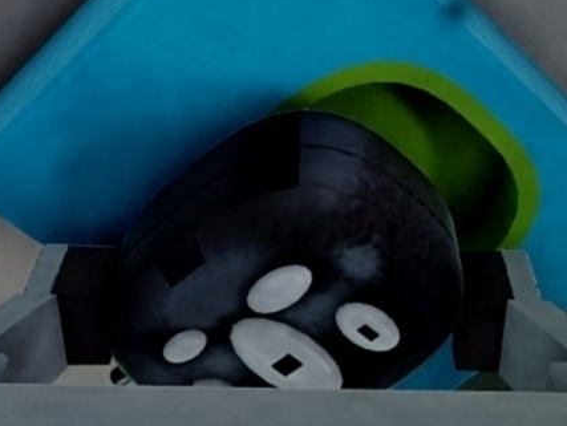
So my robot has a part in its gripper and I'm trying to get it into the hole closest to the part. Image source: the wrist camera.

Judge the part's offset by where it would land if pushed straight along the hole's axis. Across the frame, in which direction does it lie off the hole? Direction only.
left
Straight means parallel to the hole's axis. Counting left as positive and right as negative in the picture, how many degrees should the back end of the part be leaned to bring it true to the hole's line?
-4°
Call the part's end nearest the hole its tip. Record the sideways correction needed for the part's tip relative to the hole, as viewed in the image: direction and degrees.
Left, 4°
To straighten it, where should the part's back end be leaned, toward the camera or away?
It should be leaned toward the camera.
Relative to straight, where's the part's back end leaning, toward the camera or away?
It's leaning away from the camera.
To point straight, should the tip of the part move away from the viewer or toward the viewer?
away
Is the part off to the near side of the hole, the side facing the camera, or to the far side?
near
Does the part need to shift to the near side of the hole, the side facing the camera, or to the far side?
far
